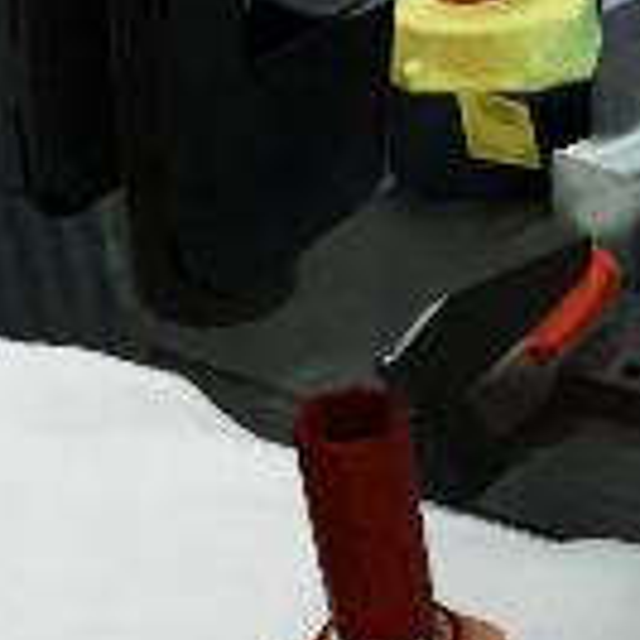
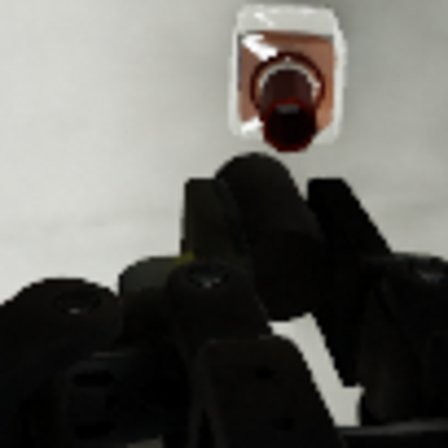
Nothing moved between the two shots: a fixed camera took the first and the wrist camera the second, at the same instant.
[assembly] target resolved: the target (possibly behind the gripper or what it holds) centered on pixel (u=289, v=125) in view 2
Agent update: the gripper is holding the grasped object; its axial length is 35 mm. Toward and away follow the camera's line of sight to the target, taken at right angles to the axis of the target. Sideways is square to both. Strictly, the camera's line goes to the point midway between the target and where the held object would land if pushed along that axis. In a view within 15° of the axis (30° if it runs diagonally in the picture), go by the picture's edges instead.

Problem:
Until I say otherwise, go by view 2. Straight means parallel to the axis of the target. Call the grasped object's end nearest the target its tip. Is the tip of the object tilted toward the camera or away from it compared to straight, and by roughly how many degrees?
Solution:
Toward the camera, 3.6°

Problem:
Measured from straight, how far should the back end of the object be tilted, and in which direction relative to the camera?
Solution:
3.6°, toward the camera

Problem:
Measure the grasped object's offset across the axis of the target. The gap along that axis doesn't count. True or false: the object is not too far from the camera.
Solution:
False

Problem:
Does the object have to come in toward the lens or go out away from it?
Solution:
in

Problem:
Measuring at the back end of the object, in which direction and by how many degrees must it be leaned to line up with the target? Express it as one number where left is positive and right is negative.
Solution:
+11.1°

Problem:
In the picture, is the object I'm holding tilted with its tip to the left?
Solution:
Yes

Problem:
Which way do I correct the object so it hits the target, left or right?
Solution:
right

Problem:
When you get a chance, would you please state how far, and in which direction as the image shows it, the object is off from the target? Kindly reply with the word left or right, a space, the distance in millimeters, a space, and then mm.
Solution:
left 7.4 mm
